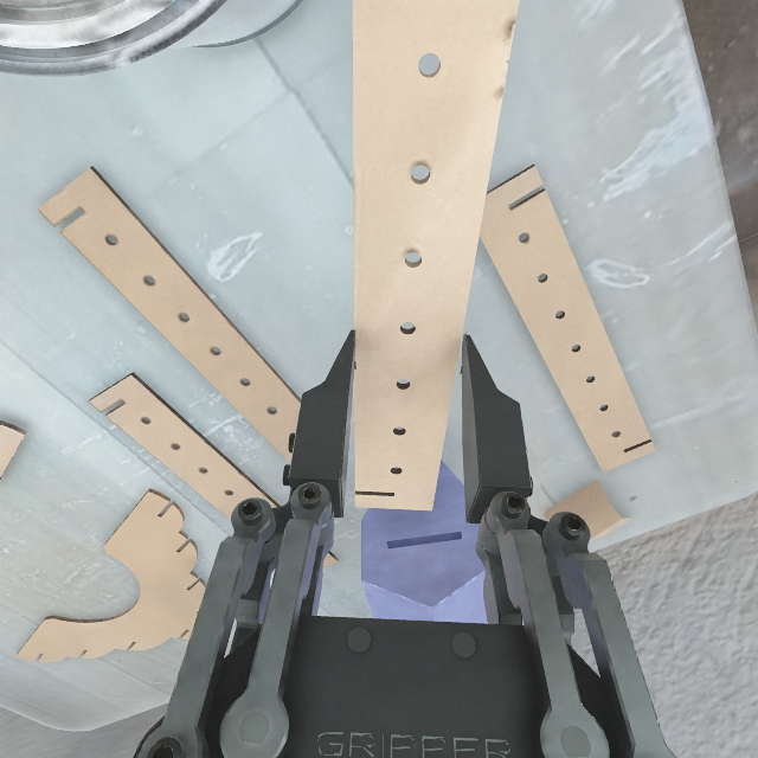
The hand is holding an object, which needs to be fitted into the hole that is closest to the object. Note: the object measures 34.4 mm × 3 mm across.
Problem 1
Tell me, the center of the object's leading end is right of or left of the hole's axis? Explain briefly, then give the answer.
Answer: Leading end at (393, 506), hole at (424, 540)
Gap along the axis ≈ 25.0 mm
Pushed straight in, it lands at (402, 541)
Its miss has a component of 21.6 px left
Scale that way ≈ 2.11 px/mm
Offset = 21.6 / 2.11 = 10.2 mm
Answer: left
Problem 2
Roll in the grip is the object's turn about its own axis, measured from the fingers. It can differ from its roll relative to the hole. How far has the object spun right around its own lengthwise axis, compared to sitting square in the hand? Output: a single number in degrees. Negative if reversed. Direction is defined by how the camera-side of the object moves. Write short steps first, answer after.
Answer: Across its leading end, its midline runs from (355, 504) to (432, 507)
Square in the fingers, that would run from (355, 504) to (432, 507)
So it's rolled about 0°
Answer: 0
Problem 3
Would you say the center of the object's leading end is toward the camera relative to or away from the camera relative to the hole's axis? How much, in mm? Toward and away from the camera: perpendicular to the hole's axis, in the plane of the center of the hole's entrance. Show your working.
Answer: Leading end at (393, 506), hole at (424, 540)
Gap along the axis ≈ 25.0 mm
Pushed straight in, it lands at (402, 541)
Its miss has a component of 3.9 px away from the camera
Scale that way ≈ 1.75 px/mm
Offset = 3.9 / 1.75 = 2.2 mm
Answer: away, 2.2 mm
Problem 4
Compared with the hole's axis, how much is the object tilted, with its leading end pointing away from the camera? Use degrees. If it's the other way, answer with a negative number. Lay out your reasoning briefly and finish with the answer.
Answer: Leading end at (393, 506)
50 mm back along its center line: (399, 431)
If it were straight, that would be at (373, 421)
The difference has a component of 12.8 px toward the camera
At about 1.65 px/mm, that's 12.8 / 1.65 = 7.8 mm
Its tail end leans asin(7.8 / 50) = 9° that way, so its leading end points away from the camera
Answer: 9
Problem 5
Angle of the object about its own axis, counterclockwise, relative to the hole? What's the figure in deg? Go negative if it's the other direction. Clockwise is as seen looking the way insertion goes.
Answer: -4
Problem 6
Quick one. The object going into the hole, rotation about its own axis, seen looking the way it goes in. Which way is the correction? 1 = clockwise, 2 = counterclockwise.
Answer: 2
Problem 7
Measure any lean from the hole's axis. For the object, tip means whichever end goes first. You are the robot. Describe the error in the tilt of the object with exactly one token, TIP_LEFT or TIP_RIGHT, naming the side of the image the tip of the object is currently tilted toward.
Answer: TIP_LEFT
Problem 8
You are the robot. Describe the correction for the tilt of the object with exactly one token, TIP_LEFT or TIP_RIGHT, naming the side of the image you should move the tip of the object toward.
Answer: TIP_RIGHT
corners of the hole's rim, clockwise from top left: (386, 541), (461, 531), (462, 538), (386, 549)
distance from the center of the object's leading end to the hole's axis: 10.5 mm
